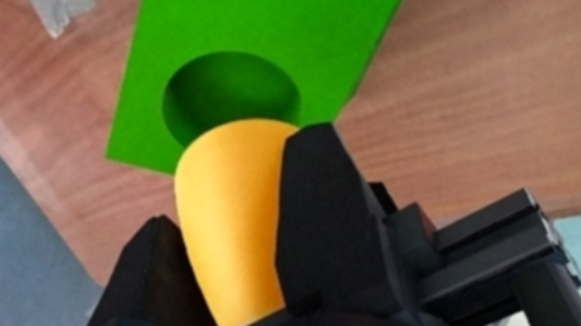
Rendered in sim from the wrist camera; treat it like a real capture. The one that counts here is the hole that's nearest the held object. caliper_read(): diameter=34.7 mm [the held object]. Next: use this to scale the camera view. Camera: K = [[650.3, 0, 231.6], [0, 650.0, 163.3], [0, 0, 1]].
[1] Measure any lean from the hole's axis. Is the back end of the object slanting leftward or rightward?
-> It slants rightward.
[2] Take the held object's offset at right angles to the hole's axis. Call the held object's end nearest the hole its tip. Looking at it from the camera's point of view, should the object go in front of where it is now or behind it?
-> behind
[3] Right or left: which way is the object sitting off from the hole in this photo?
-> right
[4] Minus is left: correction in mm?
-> -5.8 mm
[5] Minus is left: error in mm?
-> 5.8 mm
